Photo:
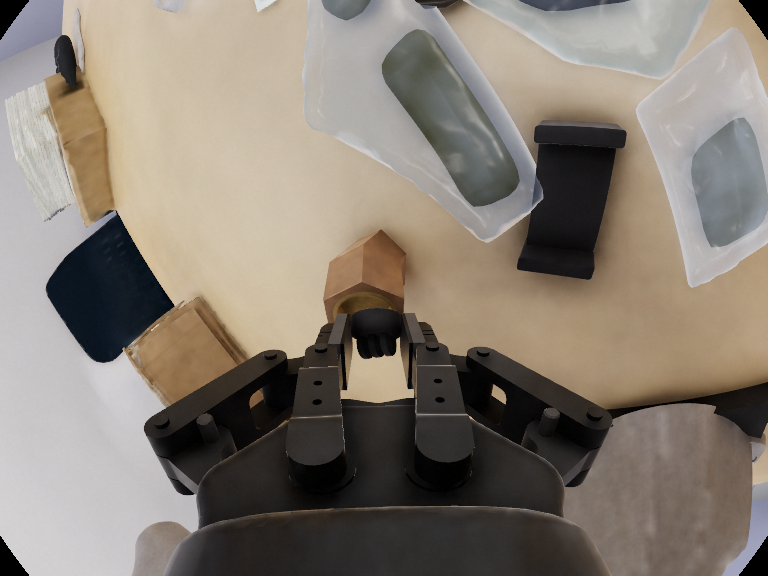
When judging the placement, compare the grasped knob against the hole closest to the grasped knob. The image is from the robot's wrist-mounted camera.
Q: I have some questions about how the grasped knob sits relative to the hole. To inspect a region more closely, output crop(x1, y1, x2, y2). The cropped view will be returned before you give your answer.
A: crop(310, 230, 470, 390)
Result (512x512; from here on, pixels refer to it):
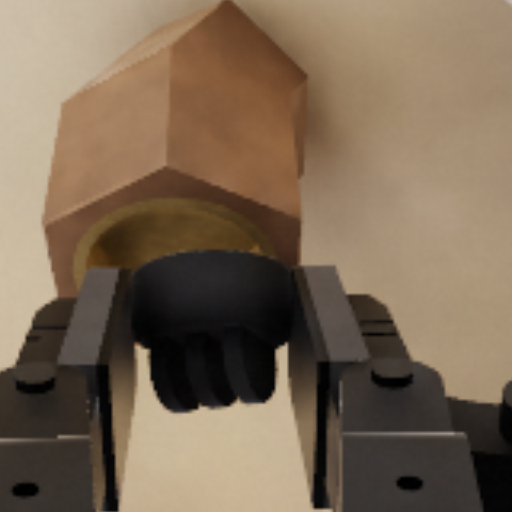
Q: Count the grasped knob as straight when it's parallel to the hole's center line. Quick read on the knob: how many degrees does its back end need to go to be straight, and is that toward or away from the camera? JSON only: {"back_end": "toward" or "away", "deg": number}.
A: {"back_end": "toward", "deg": 21}
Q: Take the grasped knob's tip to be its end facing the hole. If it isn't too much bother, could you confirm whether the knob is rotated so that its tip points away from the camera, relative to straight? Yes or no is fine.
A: No
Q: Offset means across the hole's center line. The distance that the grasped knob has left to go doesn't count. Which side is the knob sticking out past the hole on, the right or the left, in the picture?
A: right
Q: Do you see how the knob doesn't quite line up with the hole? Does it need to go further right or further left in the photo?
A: It needs to go further left.
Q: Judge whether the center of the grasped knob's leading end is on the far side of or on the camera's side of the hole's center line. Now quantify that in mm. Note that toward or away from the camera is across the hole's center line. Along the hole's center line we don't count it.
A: Camera's side, 8.0 mm
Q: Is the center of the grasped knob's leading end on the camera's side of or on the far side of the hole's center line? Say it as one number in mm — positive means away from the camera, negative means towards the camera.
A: -8.0
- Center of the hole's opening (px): (175,273)
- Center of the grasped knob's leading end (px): (212,280)
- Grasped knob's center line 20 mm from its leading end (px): (214,401)
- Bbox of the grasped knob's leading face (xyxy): [128, 247, 296, 308]
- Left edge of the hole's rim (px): (85,272)
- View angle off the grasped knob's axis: 69°
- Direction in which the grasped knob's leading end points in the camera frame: [-0.02, -0.89, 0.45]
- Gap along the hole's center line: 9.0 mm
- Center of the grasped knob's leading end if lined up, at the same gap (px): (174,313)
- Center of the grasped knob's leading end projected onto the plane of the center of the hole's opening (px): (212,240)
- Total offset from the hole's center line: 10.1 mm
